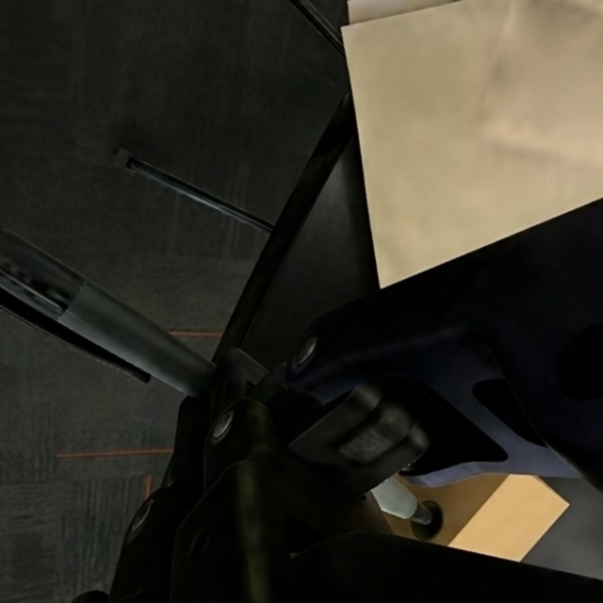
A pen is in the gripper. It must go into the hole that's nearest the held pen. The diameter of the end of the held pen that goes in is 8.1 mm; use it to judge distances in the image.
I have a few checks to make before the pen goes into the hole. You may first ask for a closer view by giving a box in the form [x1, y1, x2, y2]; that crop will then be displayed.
[340, 450, 460, 570]
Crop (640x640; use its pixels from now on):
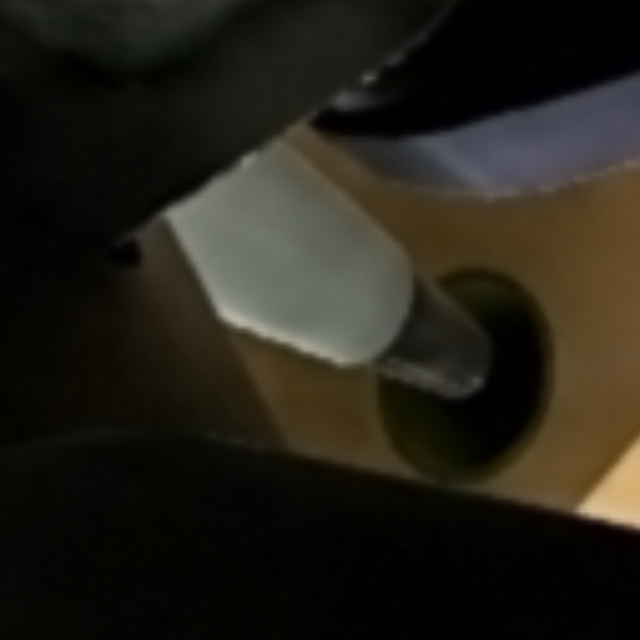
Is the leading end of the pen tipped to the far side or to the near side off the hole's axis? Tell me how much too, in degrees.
near side, 6 degrees
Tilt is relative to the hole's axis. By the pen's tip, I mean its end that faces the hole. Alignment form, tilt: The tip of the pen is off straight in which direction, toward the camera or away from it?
The tip is off straight by 6° toward the camera.
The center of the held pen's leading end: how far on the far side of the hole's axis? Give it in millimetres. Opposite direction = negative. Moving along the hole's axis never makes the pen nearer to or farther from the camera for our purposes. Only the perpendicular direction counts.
-1.7
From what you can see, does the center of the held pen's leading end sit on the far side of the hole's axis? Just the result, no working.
no
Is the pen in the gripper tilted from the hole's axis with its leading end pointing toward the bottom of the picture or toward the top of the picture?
down
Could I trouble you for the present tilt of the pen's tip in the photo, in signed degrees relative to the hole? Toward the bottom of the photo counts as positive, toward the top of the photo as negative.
+2°
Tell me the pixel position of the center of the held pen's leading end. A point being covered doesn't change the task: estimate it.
(464, 362)
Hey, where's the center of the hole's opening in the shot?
(464, 374)
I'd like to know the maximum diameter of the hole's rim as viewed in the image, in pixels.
192 px
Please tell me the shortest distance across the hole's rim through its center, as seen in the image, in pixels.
152 px
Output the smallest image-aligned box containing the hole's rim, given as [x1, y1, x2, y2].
[388, 281, 543, 471]
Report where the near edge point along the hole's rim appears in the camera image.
(534, 413)
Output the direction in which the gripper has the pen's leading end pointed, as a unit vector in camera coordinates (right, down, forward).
[0.73, 0.56, 0.39]
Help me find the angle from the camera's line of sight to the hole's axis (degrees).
38 degrees
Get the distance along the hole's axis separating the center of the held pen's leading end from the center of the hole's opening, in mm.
2.5 mm
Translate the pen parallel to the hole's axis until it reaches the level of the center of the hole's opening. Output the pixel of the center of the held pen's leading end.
(491, 377)
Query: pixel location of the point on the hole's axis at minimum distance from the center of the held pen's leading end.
(437, 359)
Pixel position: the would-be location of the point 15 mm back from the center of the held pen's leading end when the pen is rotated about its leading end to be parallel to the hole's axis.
(293, 267)
